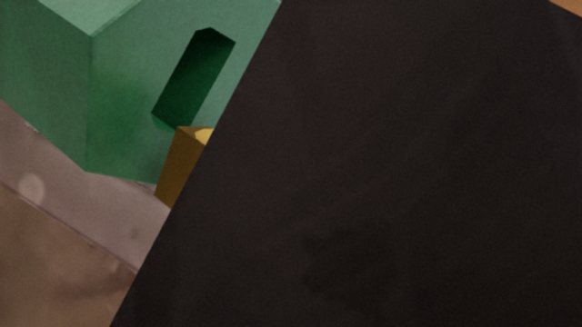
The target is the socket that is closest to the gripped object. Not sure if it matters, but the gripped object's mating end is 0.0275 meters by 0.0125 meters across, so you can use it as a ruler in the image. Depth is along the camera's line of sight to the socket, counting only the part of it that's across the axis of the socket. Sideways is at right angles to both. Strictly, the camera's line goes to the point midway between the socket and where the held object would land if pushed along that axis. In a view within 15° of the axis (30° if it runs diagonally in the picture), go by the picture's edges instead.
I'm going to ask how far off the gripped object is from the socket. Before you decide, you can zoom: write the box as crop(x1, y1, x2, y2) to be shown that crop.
crop(0, 0, 320, 320)
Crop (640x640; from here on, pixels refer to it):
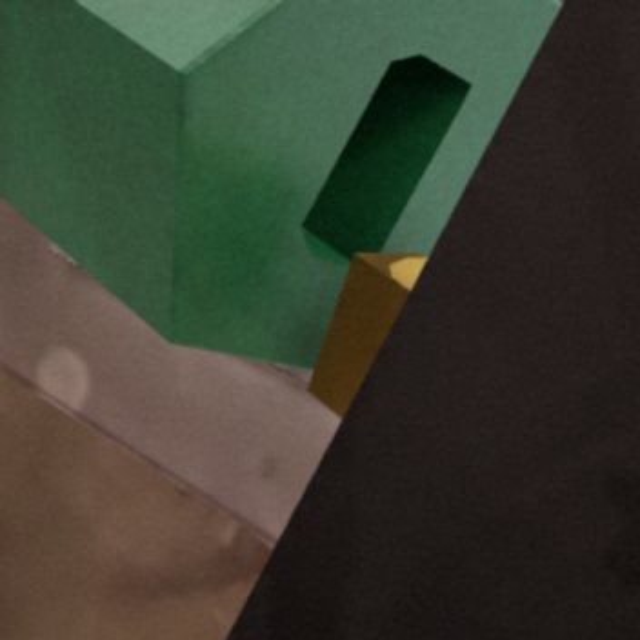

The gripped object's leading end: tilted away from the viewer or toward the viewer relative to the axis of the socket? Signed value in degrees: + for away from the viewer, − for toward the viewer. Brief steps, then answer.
Leading end at [362, 321]
10 mm back along its center line: [407, 355]
If it were straight, that would be at [408, 355]
The difference has a component of 1.1 px toward the viewer
At about 4.08 px/mm, that's 1.1 / 4.08 = 0.3 mm
Its rear end leans asin(0.3 / 10) = 2° that way, so its leading end points away from the viewer
So: 2

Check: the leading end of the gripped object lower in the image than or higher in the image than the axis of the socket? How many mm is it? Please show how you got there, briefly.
Leading end at [362, 321], socket at [384, 164]
Gap along the axis ≈ 11.8 mm
Pushed straight in, it lands at [311, 282]
Its miss has a component of 138.5 px toward the bottom of the picture
Scale that way ≈ 6.74 px/mm
Offset = 138.5 / 6.74 = 20.5 mm
So: Lower, 20.5 mm

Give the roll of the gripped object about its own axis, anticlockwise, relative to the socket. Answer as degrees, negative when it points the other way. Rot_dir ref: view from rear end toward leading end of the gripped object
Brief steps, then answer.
Across its leading end, its midline runs from [339, 386] to [386, 253]
Matched to the socket, that would run from [326, 386] to [399, 255]
So it's rolled about 14° anticlockwise
So: 14
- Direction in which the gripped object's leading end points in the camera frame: [-0.72, -0.48, 0.51]
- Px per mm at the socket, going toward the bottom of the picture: 6.7
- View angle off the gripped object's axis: 51°
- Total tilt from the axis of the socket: 2°
